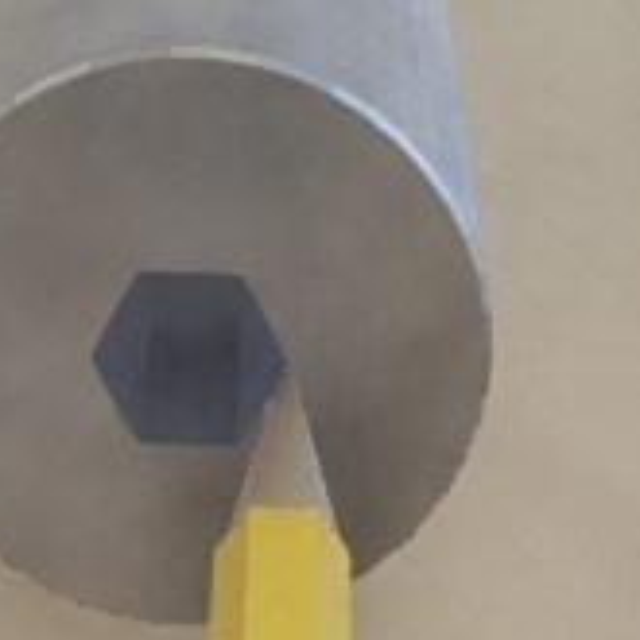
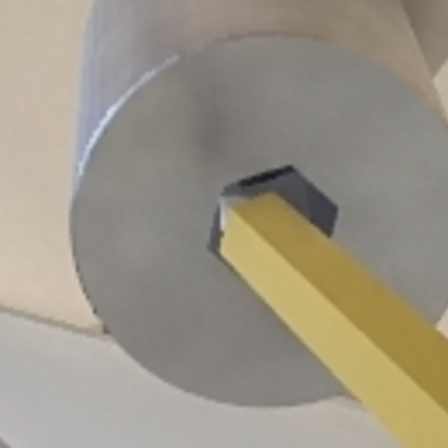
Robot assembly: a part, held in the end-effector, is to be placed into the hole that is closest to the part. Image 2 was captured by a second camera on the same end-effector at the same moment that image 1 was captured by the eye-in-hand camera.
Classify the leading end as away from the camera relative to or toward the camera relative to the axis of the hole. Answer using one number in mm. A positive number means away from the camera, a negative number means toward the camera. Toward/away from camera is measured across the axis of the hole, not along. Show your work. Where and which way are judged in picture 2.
Picture 2: leading end at (224, 199), hole at (272, 228)
Picture 1: leading end at (287, 377), hole at (189, 360)
Let g be the gap along the axis, d the offset away from picture 2's camera, and s the offset to the right in picture 2
s ≈ -4.1 mm
In picture 2 it looks -3.2 mm out along the axis: 0.36 g + 0.93 d + 0.02 s = -3.2
In picture 1 it looks 0.6 mm out along the axis: 0.4 g - 0.54 d + 0.74 s = 0.6
Solving: g = 3.0 mm, d = -4.5 mm
=> -4.5
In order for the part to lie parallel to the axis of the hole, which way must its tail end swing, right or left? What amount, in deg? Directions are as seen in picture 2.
11° left
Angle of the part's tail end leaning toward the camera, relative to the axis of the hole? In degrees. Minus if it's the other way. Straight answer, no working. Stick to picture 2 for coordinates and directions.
+8
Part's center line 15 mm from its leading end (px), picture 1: (282, 541)
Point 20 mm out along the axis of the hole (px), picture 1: (179, 509)
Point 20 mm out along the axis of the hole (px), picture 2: (286, 313)
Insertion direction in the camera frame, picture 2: [-0.06, -0.38, 0.92]
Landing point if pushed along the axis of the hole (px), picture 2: (222, 188)
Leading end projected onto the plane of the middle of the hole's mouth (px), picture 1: (287, 358)
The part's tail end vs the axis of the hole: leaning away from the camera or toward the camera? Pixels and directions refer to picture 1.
Away
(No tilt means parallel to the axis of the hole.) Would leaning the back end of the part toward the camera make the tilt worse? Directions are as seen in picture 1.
No
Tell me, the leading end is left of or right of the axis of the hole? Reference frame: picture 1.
Right
